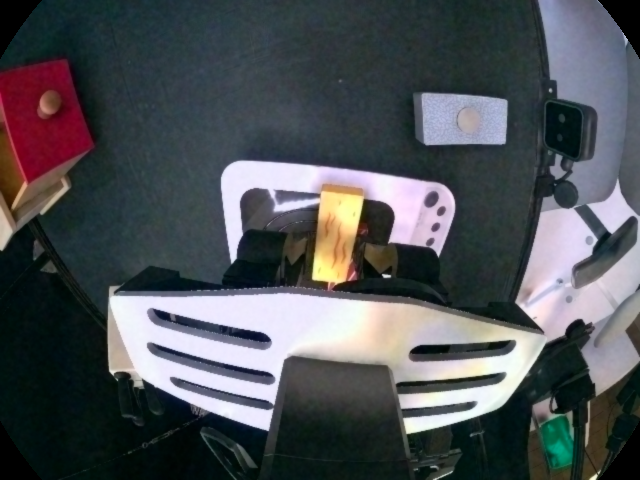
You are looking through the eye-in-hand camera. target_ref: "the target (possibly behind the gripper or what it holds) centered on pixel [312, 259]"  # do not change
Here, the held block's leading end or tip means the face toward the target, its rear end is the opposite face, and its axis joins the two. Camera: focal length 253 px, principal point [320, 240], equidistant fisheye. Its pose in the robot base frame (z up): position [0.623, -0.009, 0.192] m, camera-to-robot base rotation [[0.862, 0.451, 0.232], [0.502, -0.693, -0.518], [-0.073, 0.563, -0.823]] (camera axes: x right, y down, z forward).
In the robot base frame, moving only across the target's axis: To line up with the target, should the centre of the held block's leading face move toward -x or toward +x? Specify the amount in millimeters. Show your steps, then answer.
Move to the right ≈ -14.4 mm, along [0.90, 0.43, 0.00]
Move away from the viewer ≈ 34.1 mm, along [0.43, -0.90, 0.00]
x: -14.4 × 0.9 + 34.1 × 0.43 = 1.7 mm
=> +x, 1.7 mm

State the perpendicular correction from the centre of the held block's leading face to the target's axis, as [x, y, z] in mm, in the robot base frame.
[1.8, -37.0, 0.0]

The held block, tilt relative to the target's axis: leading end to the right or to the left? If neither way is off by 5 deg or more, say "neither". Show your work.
Leading end at [335, 234]
10 mm back along its center line: [334, 243]
If it were straight, that would be at [334, 242]
The difference has a component of 0.1 px to the left
At about 1.53 px/mm, that's 0.1 / 1.53 = 0.1 mm
Its rear end leans asin(0.1 / 10) = 1° that way, so its leading end points to the right
=> neither

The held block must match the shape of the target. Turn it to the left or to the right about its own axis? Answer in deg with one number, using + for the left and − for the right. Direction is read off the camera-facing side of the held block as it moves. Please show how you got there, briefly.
Across its leading end, its midline runs from [316, 231] to [353, 236]
Matched to the target, that would run from [316, 231] to [353, 236]
So it's rolled about 0°
=> 0

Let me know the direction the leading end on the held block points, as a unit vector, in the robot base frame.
[-0.03, 0.08, -1.00]

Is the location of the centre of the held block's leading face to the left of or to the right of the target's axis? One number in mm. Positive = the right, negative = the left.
+14.4

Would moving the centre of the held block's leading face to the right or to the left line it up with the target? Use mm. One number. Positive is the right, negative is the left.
-14.4

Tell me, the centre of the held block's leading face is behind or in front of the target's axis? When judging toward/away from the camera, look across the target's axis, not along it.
In front

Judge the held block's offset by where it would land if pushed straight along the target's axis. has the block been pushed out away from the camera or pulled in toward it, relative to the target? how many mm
pulled in toward the camera, 34.1 mm

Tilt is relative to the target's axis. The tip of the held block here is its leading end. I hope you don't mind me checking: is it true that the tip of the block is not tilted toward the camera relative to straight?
No

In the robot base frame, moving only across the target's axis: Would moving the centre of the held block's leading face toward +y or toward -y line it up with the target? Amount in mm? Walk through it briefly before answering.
Move to the right ≈ -14.4 mm, along [0.90, 0.43, 0.00]
Move away from the viewer ≈ 34.1 mm, along [0.43, -0.90, 0.00]
y: -14.4 × 0.43 + 34.1 × -0.9 = -36.9 mm
=> -y, 36.9 mm

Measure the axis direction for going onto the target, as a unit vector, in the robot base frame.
[0.00, 0.00, -1.00]

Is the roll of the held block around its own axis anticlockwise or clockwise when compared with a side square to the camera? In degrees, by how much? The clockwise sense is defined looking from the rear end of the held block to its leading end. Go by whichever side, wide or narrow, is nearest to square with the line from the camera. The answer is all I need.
Clockwise, 4 deg

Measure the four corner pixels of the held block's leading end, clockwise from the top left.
[321, 182], [363, 187], [345, 273], [313, 269]

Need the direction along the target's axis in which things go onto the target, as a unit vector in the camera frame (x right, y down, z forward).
[0.07, -0.56, 0.82]

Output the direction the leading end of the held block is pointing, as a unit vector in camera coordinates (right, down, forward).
[0.08, -0.63, 0.77]

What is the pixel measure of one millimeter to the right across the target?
1.2

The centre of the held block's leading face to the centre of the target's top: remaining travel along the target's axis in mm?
11.8 mm

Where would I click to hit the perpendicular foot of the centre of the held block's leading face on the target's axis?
[311, 269]

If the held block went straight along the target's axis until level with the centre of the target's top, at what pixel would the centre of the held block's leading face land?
[335, 225]
